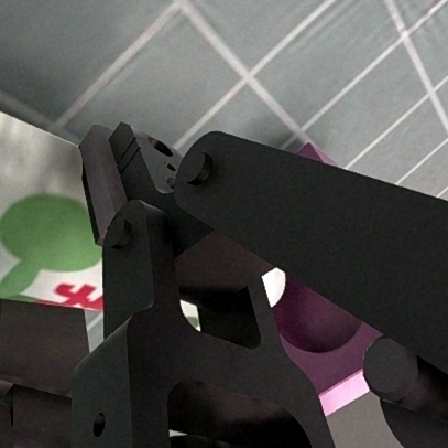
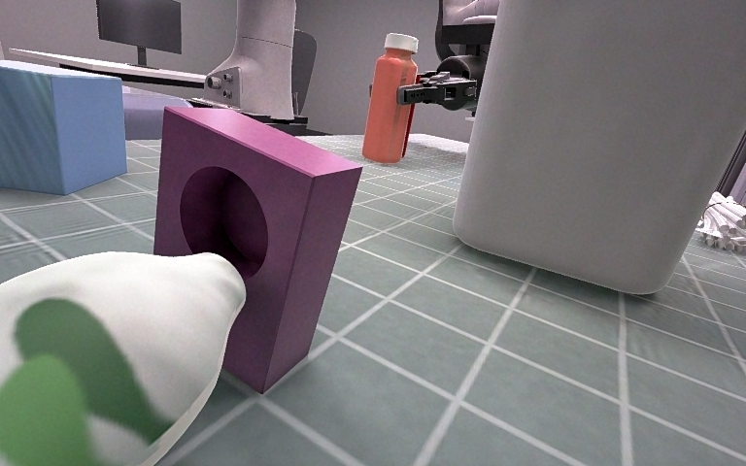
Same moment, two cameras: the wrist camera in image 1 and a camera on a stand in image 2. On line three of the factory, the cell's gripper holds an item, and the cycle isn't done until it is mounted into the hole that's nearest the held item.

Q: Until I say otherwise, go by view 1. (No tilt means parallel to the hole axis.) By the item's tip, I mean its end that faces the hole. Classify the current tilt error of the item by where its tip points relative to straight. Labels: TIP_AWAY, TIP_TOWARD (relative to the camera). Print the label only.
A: TIP_TOWARD
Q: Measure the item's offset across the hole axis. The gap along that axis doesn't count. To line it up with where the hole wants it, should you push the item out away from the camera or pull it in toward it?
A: Pull in
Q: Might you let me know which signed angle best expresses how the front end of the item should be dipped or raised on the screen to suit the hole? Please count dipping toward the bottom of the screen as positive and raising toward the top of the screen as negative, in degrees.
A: +3°
